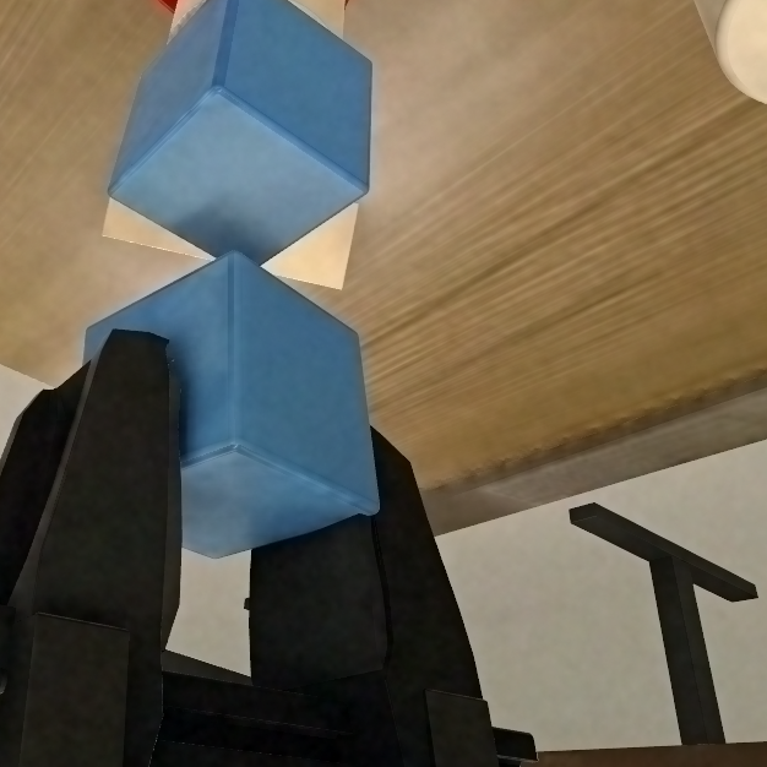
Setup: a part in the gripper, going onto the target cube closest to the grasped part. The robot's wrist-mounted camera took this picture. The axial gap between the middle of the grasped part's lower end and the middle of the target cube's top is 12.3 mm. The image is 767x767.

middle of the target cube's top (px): (232, 194)
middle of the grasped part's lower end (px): (222, 329)
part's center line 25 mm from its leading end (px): (223, 486)
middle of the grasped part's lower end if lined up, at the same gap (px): (222, 260)
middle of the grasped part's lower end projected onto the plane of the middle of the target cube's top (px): (231, 265)

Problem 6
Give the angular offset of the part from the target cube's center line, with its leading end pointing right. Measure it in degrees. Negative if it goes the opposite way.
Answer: -8

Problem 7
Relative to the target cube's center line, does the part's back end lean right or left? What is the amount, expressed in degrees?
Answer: right, 8°

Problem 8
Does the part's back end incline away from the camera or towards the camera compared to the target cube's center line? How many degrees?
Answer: away, 1°

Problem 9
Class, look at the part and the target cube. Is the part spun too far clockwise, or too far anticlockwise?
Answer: clockwise

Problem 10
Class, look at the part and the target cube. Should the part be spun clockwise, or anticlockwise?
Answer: anticlockwise

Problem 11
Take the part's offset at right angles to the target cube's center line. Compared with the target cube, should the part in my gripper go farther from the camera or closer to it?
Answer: It should go closer to the camera.

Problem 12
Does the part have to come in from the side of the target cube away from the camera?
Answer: Yes

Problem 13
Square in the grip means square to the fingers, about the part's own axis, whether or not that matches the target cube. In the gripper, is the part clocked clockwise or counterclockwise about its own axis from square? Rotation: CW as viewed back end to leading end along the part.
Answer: clockwise
